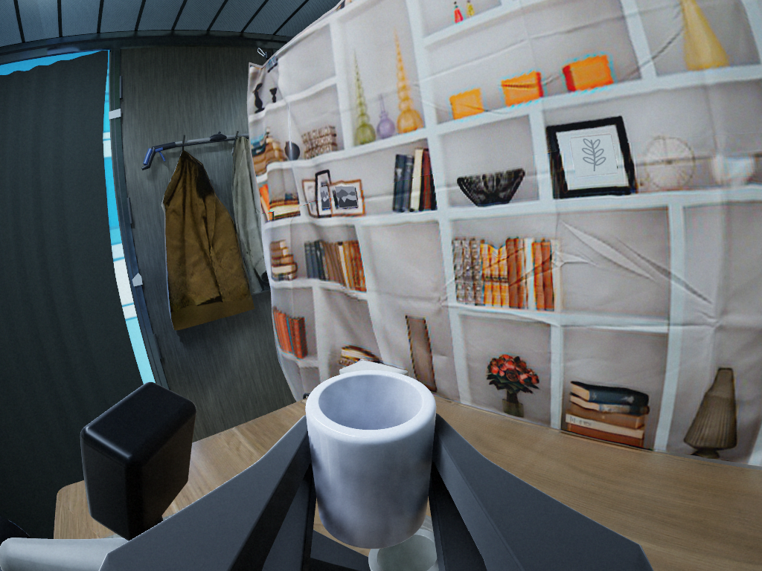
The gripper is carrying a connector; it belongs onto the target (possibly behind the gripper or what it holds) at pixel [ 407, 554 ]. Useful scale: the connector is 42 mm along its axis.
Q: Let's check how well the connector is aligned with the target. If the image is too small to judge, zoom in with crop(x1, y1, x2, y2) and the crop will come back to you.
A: crop(260, 291, 540, 571)
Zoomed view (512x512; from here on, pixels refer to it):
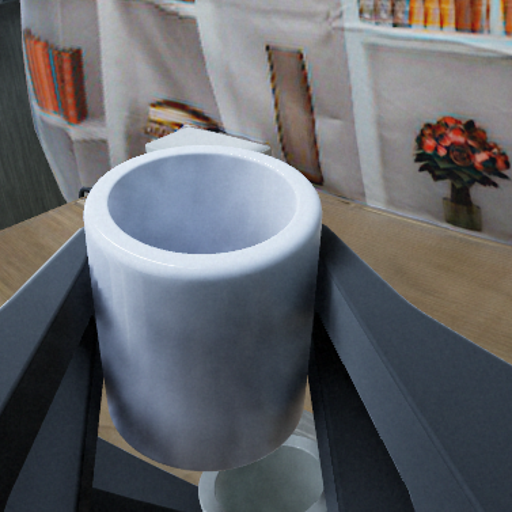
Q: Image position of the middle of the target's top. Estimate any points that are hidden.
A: (269, 481)
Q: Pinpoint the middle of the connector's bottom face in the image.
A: (206, 398)
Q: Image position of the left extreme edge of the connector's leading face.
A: (108, 405)
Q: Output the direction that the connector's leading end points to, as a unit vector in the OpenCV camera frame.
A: [0.00, 0.96, 0.27]
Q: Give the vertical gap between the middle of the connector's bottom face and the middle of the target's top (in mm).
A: 19 mm
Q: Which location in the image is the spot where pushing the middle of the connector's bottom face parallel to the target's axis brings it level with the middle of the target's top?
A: (222, 469)
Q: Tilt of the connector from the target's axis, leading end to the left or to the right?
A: left
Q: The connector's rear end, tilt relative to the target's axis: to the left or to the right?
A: right
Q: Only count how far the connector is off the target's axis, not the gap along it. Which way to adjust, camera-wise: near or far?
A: Near.
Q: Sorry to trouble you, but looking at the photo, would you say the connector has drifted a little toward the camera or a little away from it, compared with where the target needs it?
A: away
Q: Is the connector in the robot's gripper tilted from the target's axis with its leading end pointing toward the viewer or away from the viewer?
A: away
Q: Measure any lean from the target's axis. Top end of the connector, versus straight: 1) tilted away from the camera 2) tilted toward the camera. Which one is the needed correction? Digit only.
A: 1
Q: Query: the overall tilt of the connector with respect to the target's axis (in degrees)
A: 11°
